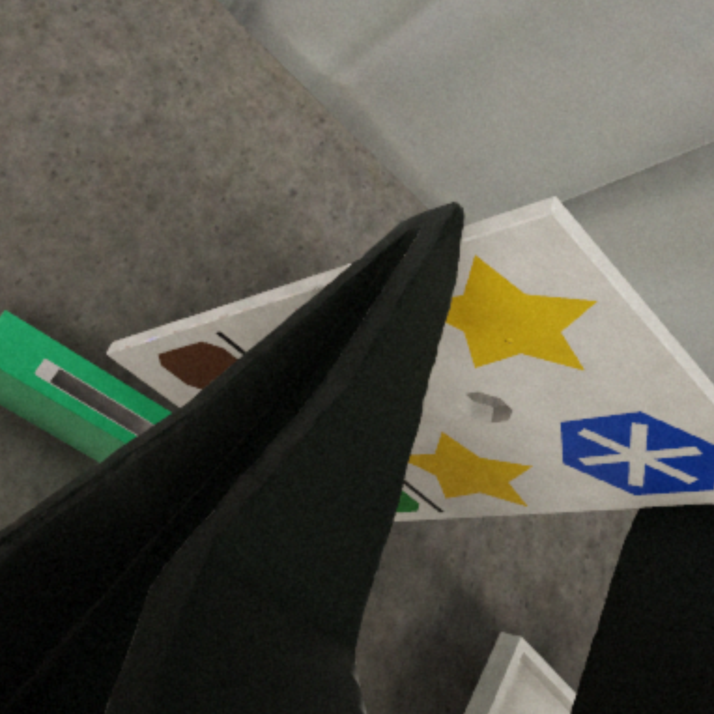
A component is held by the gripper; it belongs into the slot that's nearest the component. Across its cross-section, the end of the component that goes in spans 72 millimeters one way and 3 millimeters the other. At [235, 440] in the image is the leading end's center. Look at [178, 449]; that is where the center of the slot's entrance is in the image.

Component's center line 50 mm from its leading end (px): [405, 412]
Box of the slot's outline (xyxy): [49, 368, 294, 525]
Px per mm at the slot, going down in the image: 4.2
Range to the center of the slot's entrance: 22.2 cm
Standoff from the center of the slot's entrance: 37.8 mm
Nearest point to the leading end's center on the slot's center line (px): [234, 441]
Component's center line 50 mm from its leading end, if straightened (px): [347, 423]
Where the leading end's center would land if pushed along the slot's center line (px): [178, 448]
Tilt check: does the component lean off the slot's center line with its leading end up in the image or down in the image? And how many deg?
0 degrees
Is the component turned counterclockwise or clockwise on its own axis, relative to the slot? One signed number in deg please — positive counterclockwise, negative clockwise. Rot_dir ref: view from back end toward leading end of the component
0
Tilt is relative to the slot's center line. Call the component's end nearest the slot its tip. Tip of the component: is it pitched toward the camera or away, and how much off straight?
Toward, 15°
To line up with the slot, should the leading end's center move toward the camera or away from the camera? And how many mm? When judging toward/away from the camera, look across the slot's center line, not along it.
Toward, 0.1 mm
